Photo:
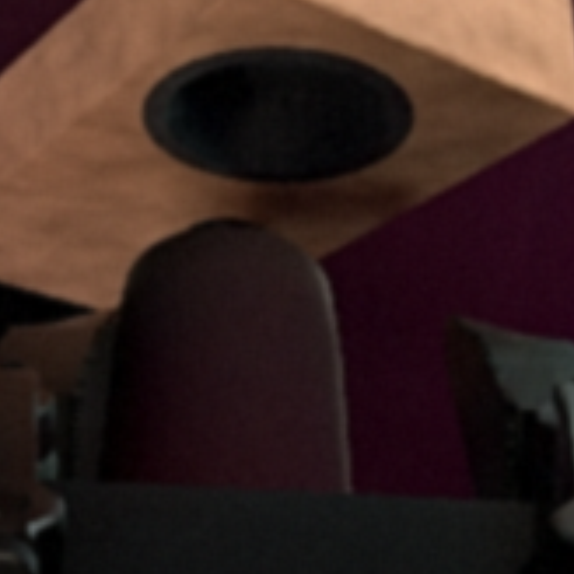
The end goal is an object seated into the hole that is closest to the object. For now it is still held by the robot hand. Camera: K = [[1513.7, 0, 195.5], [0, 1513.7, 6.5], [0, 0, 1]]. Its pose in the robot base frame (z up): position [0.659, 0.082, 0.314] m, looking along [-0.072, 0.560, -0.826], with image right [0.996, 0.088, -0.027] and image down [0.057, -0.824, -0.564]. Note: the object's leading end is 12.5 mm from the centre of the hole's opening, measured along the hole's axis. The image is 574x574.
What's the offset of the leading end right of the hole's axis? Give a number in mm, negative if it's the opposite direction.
-7.2
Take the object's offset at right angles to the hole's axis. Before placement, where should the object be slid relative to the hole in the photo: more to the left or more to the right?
It should be slid more to the right.
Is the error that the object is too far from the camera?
Yes
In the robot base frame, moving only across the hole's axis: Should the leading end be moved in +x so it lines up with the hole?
Yes
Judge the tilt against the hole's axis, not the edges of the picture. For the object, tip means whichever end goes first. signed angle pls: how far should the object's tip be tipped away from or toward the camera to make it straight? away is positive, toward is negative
-18°
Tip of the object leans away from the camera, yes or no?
Yes
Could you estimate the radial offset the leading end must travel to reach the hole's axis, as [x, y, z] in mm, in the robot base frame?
[7.3, 0.4, 21.4]
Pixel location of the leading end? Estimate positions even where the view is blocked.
(228, 254)
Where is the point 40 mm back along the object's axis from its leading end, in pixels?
(220, 469)
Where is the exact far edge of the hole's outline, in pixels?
(275, 173)
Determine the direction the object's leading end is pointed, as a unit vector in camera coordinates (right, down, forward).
[0.04, -0.62, 0.79]
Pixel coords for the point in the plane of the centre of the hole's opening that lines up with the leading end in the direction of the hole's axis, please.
(230, 184)
